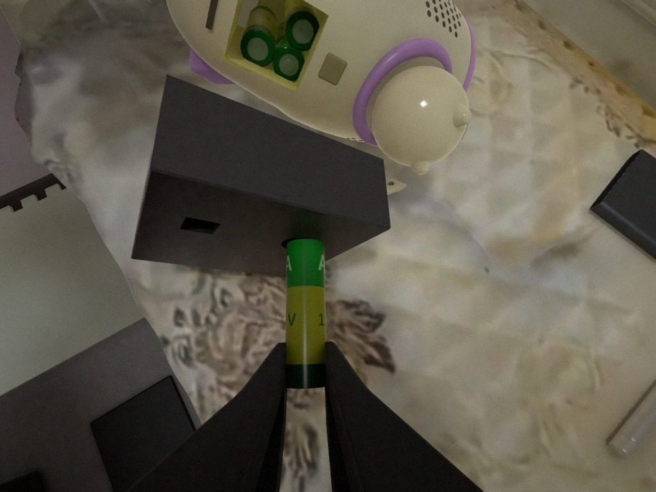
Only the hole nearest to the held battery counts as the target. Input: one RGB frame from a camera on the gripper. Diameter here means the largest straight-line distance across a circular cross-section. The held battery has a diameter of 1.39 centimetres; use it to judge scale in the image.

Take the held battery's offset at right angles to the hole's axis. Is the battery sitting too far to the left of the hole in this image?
No
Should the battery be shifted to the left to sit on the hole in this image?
Yes
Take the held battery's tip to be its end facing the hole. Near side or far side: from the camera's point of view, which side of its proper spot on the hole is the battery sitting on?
Near side
